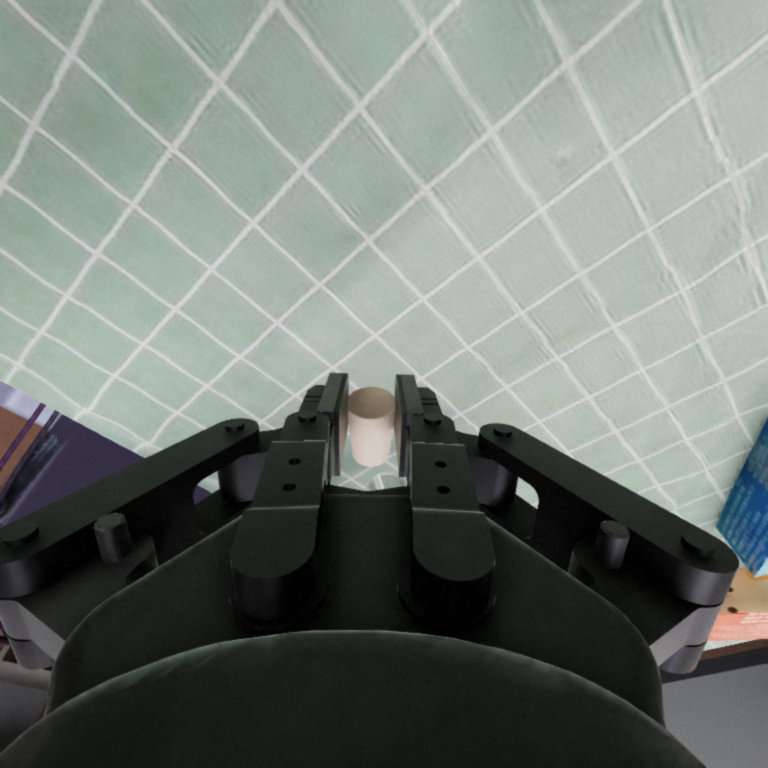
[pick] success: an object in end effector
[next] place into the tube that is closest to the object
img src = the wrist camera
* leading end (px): (370, 453)
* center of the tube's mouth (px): (386, 489)
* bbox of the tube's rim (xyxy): [367, 473, 404, 505]
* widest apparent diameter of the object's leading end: 38 px
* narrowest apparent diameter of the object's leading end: 28 px
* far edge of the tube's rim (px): (381, 474)
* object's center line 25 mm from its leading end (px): (371, 407)
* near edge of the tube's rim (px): (390, 505)
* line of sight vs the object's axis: 43.1 deg
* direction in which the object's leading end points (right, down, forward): [-0.03, 0.79, 0.61]
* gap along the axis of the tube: 26 mm
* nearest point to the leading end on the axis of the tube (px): (376, 452)
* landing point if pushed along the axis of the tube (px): (381, 489)
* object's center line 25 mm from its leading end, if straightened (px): (358, 410)
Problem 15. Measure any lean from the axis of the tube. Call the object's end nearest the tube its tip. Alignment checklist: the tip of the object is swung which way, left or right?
left
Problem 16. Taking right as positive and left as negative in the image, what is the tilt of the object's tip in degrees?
-11.6°
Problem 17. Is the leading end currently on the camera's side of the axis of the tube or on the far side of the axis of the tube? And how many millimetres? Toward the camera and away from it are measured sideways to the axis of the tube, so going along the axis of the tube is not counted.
far side, 1 mm
